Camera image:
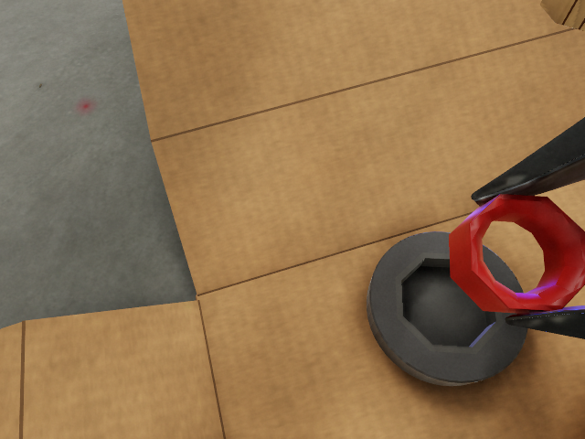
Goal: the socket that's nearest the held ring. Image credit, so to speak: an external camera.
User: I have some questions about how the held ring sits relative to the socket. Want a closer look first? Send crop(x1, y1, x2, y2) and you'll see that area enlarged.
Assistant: crop(335, 150, 585, 400)
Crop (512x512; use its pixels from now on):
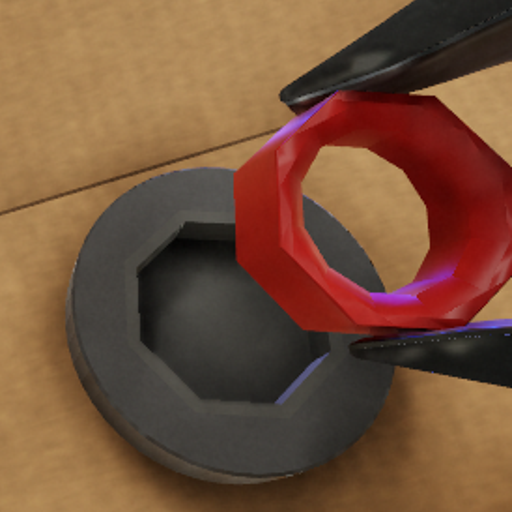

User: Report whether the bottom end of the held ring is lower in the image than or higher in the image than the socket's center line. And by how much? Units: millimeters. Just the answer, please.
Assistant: Higher, 3.7 mm

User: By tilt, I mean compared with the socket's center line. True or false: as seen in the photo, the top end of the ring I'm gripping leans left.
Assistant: False

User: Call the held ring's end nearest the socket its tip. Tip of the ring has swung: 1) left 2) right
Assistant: 1

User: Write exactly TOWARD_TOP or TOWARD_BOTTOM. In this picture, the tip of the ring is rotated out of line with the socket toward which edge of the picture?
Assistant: TOWARD_TOP

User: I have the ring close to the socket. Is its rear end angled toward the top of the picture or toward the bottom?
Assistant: Bottom
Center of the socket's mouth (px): [230, 307]
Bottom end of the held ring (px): [340, 224]
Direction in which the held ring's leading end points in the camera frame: [-0.01, 0.26, 0.97]
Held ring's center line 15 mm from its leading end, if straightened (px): [385, 182]
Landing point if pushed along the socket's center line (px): [271, 287]
